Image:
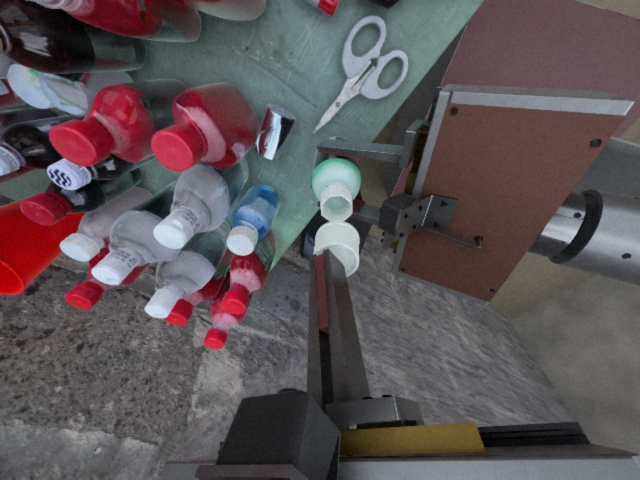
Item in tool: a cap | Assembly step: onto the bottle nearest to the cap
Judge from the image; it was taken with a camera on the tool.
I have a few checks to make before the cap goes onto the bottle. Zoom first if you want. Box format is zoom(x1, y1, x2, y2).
zoom(290, 180, 390, 280)
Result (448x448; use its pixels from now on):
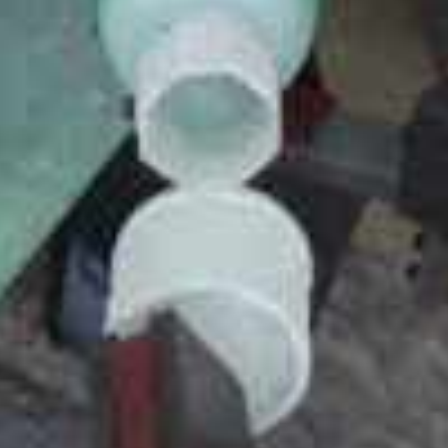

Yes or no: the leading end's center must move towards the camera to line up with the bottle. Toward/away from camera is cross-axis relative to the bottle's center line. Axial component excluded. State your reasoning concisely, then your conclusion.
Leading end at (212, 262), bottle at (208, 129)
Gap along the axis ≈ 22.5 mm
Pushed straight on, it lands at (210, 184)
Its miss has a component of 54.4 px away from the camera
Scale that way ≈ 4.9 px/mm
Offset = 54.4 / 4.9 = 11.1 mm
=> yes
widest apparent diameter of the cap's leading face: 196 px
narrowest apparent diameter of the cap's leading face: 160 px
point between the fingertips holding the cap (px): (170, 369)
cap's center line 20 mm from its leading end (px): (206, 341)
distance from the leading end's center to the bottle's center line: 11.1 mm
